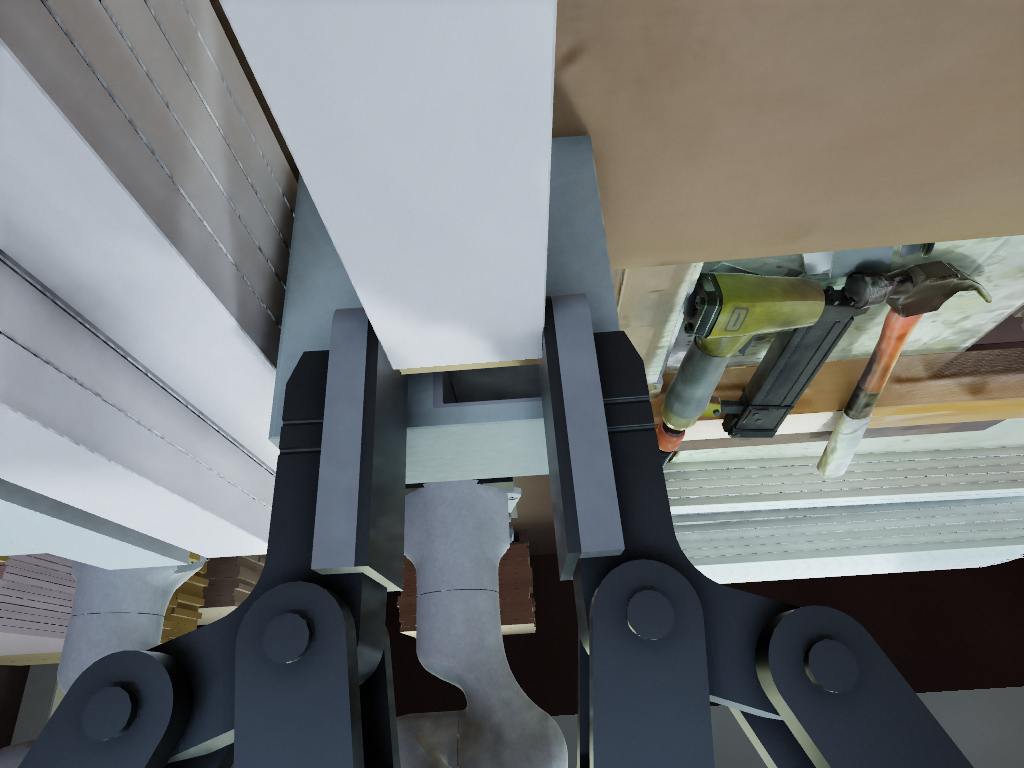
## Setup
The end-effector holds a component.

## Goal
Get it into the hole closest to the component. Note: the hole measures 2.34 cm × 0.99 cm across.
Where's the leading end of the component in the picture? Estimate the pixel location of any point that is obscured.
[470, 356]
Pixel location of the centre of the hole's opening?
[509, 373]
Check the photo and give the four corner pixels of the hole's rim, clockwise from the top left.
[442, 352], [573, 343], [579, 394], [442, 403]
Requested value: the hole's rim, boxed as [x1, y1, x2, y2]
[442, 343, 579, 403]
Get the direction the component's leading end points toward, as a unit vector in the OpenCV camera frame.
[0.03, 0.40, 0.91]
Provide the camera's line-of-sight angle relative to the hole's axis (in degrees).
26.7 degrees
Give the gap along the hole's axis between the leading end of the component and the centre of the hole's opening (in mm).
8.4 mm
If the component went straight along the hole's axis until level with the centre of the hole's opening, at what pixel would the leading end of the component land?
[475, 379]
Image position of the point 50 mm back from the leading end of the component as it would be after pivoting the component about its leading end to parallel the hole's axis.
[415, 95]
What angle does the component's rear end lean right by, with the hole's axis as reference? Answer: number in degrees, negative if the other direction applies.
0.4
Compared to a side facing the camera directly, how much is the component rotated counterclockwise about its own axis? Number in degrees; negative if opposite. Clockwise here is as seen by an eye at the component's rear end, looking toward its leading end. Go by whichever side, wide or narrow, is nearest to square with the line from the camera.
-7.4
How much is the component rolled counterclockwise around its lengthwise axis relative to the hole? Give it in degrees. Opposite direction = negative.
0.7
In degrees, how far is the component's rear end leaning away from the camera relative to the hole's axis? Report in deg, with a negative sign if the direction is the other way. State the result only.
-1.8
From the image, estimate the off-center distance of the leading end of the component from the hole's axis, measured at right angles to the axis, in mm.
6.1 mm
